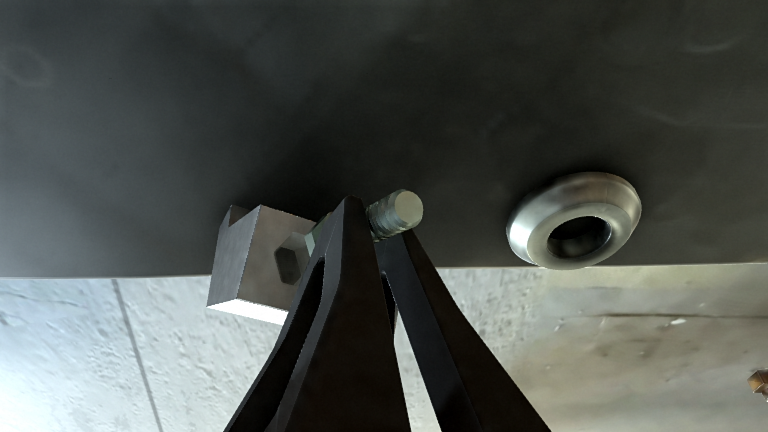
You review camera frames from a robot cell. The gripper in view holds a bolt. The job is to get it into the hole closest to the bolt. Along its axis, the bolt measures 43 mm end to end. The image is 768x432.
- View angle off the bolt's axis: 24.5°
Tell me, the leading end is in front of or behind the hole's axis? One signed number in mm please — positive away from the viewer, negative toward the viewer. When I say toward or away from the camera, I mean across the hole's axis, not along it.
4
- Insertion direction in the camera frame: [-0.46, 0.19, 0.87]
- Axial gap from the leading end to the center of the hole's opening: 14 mm
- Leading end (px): (330,245)
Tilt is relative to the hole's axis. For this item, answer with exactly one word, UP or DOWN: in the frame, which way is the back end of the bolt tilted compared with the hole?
UP
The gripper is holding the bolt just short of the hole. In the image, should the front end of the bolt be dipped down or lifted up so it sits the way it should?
up
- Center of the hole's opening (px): (301,260)
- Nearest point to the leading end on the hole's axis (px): (319,254)
